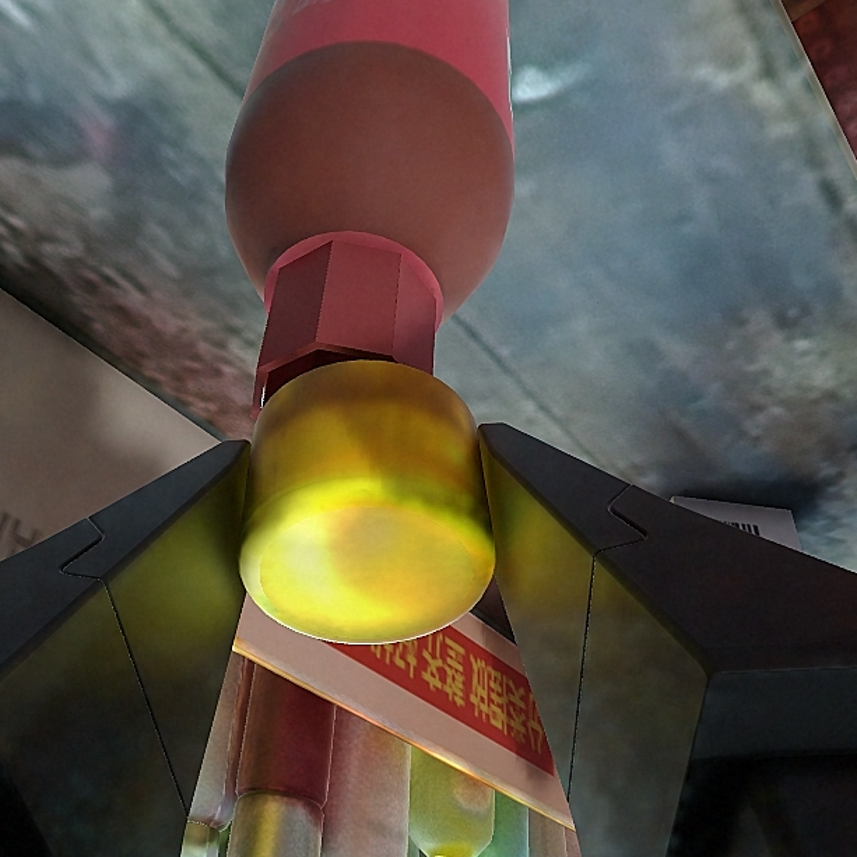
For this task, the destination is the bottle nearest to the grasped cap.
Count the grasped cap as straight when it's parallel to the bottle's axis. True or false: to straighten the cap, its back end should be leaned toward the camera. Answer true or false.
false

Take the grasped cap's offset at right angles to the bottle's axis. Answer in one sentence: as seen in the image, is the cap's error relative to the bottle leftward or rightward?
Its error is rightward.

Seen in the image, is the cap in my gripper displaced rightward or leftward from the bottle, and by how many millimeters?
Rightward, 4.6 mm

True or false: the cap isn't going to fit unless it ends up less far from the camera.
True

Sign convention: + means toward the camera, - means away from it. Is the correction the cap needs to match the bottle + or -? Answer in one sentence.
The correction is +.

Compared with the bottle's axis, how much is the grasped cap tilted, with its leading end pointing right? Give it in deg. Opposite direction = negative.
-4

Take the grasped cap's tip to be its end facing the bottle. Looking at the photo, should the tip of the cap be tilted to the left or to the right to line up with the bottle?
To the right.
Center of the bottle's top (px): (338, 409)
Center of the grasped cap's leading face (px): (364, 441)
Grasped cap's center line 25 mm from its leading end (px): (366, 570)
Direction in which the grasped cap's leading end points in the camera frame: [0.01, -0.71, 0.70]
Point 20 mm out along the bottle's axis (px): (324, 514)
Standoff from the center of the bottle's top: 4.9 mm
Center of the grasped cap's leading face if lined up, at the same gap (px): (335, 432)
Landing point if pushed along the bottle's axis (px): (367, 417)
